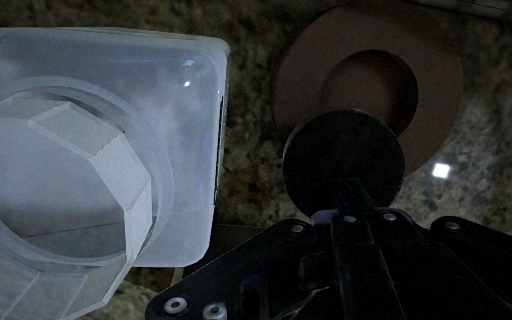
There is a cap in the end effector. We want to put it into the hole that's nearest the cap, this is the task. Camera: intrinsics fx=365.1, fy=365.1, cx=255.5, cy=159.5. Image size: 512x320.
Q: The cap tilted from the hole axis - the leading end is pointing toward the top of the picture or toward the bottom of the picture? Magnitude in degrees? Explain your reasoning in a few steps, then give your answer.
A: Leading end at [336, 160]
20 mm back along its center line: [342, 170]
If it were straight, that would be at [347, 175]
The difference has a component of 4.5 px toward the top of the picture
At about 2.04 px/mm, that's 4.5 / 2.04 = 2.2 mm
Its rear end leans asin(2.2 / 20) = 6° that way, so its leading end points toward the bottom of the picture
Final answer: 6° down
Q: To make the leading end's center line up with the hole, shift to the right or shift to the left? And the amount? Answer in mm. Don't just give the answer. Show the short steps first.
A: Leading end at [336, 160], hole at [368, 102]
Gap along the axis ≈ 24.7 mm
Pushed straight in, it lands at [326, 145]
Its miss has a component of 37.9 px to the left
Scale that way ≈ 1.76 px/mm
Offset = 37.9 / 1.76 = 21.5 mm
Final answer: 21.5 mm right
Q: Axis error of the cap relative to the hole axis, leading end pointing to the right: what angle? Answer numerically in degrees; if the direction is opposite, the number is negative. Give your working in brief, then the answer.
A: Leading end at [336, 160]
20 mm back along its center line: [342, 170]
If it were straight, that would be at [347, 175]
The difference has a component of 4.8 px to the left
At about 2.17 px/mm, that's 4.8 / 2.17 = 2.2 mm
Its rear end leans asin(2.2 / 20) = 6° that way, so its leading end points to the right
Final answer: 6
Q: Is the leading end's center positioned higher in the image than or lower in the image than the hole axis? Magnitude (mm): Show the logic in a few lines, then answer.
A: Leading end at [336, 160], hole at [368, 102]
Gap along the axis ≈ 24.7 mm
Pushed straight in, it lands at [326, 145]
Its miss has a component of 43.4 px toward the bottom of the picture
Scale that way ≈ 1.74 px/mm
Offset = 43.4 / 1.74 = 24.9 mm
Final answer: 24.9 mm lower
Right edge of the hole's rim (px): [418, 102]
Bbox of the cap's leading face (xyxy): [283, 106, 392, 211]
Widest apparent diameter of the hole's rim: 106 px
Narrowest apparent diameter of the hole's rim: 95 px
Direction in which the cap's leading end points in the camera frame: [0.08, -0.23, 0.97]
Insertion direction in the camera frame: [-0.03, -0.34, 0.94]
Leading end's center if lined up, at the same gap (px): [384, 112]
